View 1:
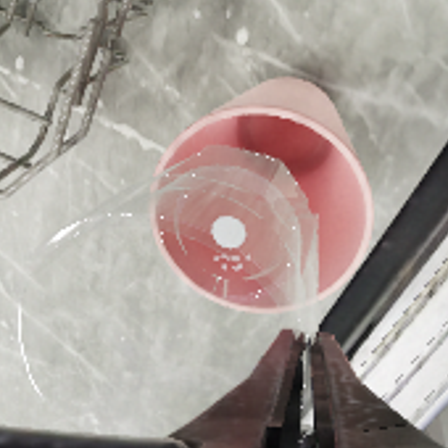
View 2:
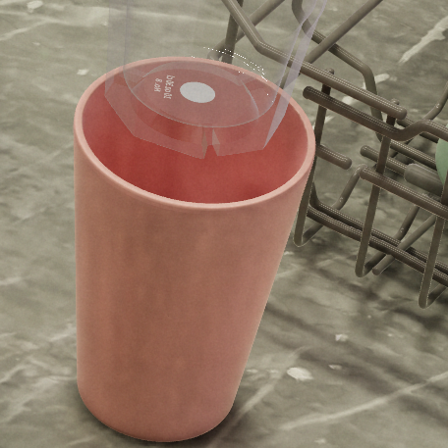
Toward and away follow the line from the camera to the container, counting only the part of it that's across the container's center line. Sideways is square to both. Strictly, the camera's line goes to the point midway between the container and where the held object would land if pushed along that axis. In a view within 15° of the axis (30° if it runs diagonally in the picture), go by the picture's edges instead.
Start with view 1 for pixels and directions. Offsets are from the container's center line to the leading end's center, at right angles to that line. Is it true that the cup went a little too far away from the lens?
Yes

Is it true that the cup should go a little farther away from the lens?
No

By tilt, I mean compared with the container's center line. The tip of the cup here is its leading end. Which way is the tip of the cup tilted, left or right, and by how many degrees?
Right, 4.3 degrees

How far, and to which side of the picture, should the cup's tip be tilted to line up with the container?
4.3° to the left

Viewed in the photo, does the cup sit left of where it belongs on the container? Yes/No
Yes
